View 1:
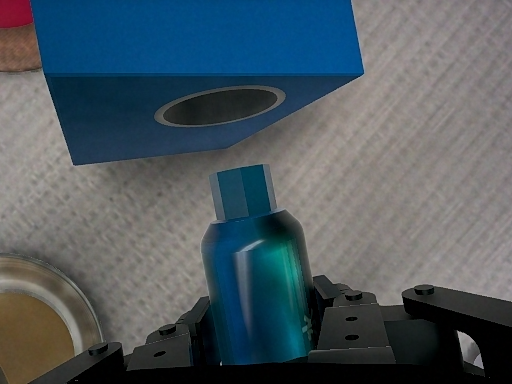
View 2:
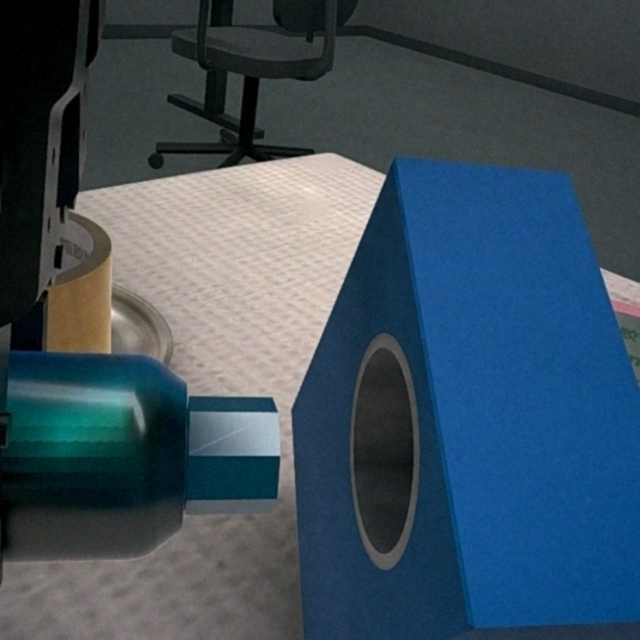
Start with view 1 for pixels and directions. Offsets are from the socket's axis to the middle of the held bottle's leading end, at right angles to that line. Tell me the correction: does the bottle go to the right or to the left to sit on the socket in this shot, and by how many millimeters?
To the left, 2.4 millimeters
